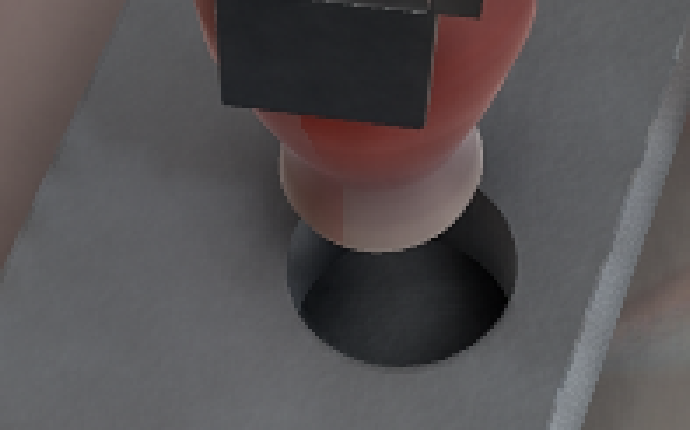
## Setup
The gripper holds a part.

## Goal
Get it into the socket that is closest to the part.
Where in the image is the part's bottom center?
[381, 171]
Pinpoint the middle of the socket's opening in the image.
[401, 263]
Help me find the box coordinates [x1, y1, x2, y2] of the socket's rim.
[286, 165, 517, 366]
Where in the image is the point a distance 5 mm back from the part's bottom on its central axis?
[380, 151]
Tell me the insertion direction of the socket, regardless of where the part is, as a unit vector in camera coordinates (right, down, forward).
[0.14, 0.46, 0.87]
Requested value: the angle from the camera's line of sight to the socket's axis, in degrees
30°
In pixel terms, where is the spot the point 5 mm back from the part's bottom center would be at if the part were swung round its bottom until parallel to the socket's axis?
[380, 152]
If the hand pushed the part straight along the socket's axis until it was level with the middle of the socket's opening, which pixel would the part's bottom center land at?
[383, 210]
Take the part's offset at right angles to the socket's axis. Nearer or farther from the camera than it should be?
farther
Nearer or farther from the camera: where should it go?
nearer
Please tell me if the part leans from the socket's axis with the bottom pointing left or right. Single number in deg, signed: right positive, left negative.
+1
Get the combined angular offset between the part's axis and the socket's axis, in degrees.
1°
